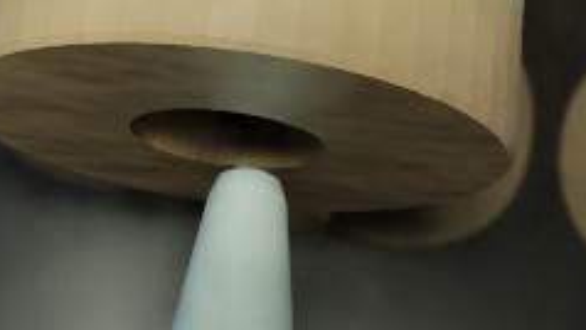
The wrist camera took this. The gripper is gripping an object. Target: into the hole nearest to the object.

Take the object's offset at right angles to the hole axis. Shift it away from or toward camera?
Toward
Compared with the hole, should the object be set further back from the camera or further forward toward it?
Further forward
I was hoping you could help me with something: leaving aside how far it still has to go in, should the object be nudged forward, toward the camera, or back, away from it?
forward
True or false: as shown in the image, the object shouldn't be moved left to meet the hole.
False
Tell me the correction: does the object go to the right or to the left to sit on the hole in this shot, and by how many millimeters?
To the left, 2.1 millimeters
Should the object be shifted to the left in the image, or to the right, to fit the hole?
It should be shifted to the left.
